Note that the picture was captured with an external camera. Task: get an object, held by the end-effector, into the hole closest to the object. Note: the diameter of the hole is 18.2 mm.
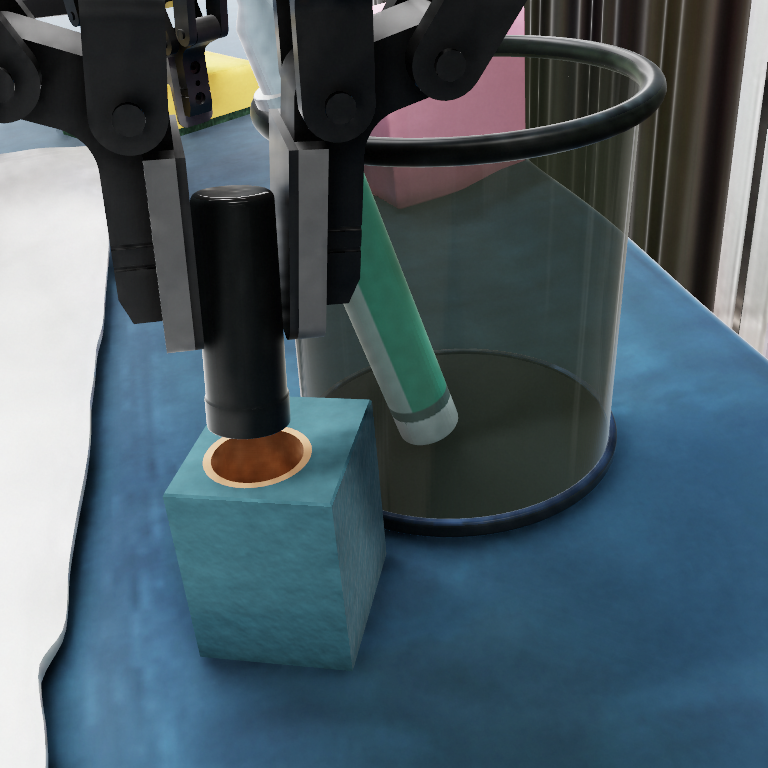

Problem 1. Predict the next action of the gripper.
Tilt the object's upper end 5° left and 9° towards the camera, pivoting on its lower end. Then push it straight in.
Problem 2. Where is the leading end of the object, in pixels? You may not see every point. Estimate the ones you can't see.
(249, 422)
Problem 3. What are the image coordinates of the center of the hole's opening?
(257, 455)
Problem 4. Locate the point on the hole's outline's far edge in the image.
(253, 430)
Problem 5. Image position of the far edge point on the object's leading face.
(246, 407)
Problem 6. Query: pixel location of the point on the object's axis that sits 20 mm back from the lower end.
(241, 323)
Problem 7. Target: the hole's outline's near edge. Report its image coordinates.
(262, 481)
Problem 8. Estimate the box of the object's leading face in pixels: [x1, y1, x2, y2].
[207, 407, 290, 440]
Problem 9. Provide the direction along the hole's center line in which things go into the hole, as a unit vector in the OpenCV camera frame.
[0.08, 0.86, 0.51]
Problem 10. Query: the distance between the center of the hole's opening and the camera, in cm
19.9 cm
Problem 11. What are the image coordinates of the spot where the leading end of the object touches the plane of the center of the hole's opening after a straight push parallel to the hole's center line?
(254, 455)
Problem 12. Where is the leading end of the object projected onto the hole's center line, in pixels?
(251, 422)
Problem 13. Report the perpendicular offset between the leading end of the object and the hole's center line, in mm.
0.5
